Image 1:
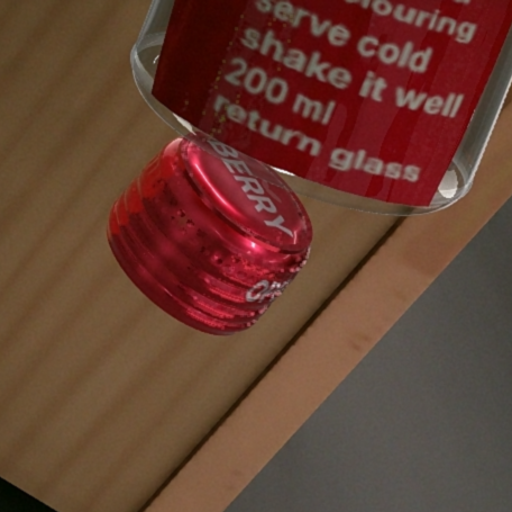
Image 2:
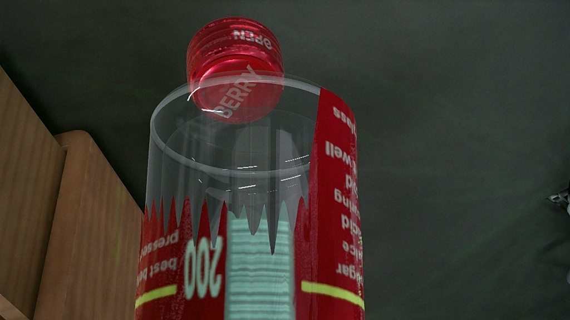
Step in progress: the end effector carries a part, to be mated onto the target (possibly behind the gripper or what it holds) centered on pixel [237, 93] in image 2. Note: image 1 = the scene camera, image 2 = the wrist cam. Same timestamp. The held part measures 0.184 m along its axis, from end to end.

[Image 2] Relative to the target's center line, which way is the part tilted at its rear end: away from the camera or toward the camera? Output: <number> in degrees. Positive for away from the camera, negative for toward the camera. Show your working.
Leading end at (253, 118)
30 mm back along its center line: (251, 223)
If it were straight, that would be at (262, 203)
The difference has a component of 24.2 px away from the camera
At about 2.63 px/mm, that's 24.2 / 2.63 = 9.2 mm
Its rear end leans asin(9.2 / 30) = 18° that way, so its leading end points toward the camera
Answer: 18
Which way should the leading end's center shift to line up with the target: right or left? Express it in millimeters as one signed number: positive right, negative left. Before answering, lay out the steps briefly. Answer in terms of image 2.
Leading end at (253, 118), target at (237, 93)
Gap along the axis ≈ 11.2 mm
Pushed straight on, it lands at (250, 92)
Its miss has a component of 13.1 px right
Scale that way ≈ 3.56 px/mm
Offset = 13.1 / 3.56 = 3.7 mm
Answer: -3.7
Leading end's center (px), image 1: (292, 142)
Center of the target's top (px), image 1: (251, 186)
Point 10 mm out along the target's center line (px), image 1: (291, 139)
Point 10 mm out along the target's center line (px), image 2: (239, 117)
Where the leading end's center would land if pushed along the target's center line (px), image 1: (246, 195)
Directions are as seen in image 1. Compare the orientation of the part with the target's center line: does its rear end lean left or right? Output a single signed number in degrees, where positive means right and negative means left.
-18
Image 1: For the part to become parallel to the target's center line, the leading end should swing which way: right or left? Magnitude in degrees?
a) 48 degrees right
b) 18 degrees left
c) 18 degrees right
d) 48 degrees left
b
